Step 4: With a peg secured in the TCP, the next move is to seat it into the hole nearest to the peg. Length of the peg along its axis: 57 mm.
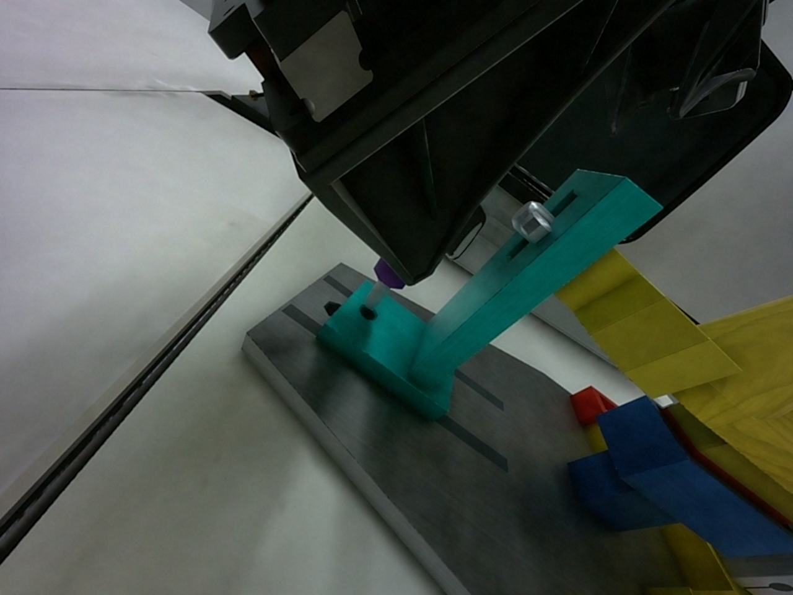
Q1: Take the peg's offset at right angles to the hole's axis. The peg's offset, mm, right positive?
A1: -2 mm
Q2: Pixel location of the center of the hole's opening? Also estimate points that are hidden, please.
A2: (368, 312)
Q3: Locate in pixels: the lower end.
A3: (369, 306)
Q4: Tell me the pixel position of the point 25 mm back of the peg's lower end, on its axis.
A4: (391, 274)
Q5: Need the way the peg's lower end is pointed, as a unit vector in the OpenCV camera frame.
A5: [-0.51, 0.66, 0.56]
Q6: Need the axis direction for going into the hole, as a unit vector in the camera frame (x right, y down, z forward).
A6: [-0.52, 0.65, 0.55]
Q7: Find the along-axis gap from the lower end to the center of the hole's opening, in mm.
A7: 4 mm
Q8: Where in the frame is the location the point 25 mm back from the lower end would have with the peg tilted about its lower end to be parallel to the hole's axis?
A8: (391, 274)
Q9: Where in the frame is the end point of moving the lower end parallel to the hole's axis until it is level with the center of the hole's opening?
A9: (365, 310)
